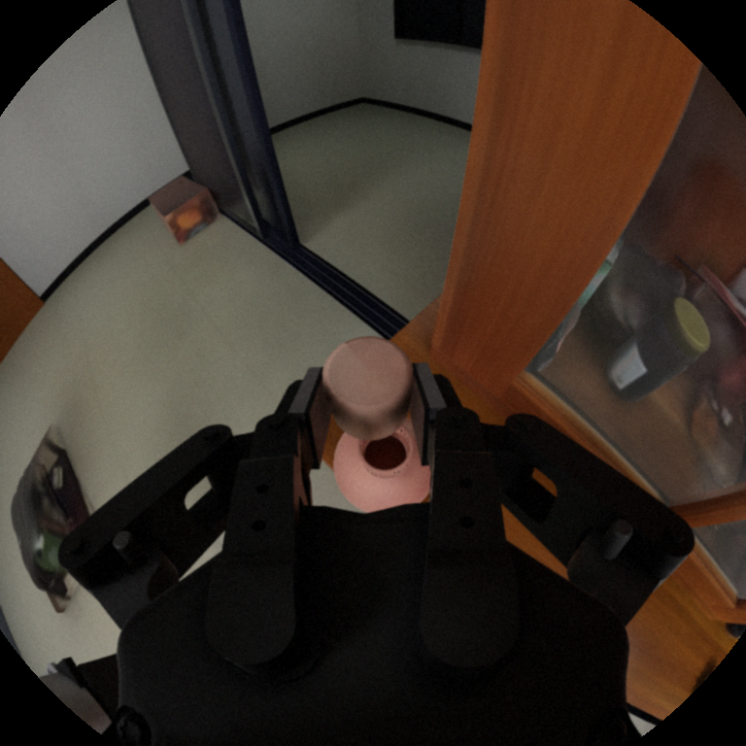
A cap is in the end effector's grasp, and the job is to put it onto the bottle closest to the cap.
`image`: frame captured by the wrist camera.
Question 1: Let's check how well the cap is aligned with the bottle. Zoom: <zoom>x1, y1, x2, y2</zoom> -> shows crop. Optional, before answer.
<zoom>280, 360, 440, 520</zoom>
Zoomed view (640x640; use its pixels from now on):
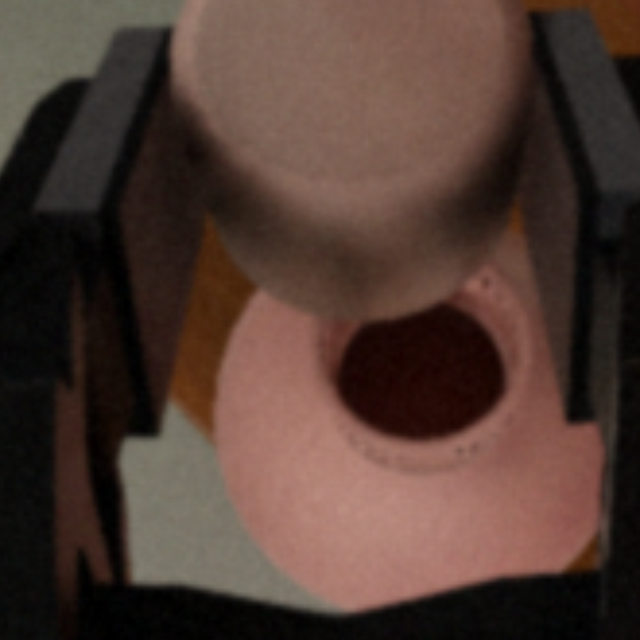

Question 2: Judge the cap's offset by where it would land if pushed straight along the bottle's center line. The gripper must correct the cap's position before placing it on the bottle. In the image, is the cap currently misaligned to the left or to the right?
To the left

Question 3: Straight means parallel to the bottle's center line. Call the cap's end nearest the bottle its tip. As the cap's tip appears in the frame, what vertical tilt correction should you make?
Tip tilted up

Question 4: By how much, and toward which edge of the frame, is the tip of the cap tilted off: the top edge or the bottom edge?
5° toward the bottom edge

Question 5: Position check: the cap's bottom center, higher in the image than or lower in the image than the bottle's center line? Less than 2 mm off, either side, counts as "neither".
Higher

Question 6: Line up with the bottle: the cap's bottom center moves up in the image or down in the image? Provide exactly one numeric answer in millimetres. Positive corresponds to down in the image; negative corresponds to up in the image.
11

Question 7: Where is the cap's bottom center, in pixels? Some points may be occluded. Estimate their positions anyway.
[361, 173]

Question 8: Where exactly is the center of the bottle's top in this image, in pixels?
[420, 344]

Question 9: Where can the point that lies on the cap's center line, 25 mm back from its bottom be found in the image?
[351, 54]

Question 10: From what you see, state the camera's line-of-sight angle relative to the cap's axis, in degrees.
25°

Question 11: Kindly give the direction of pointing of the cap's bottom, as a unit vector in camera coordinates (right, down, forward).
[0.03, 0.51, 0.86]

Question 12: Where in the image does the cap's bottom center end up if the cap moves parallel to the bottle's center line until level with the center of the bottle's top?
[374, 265]
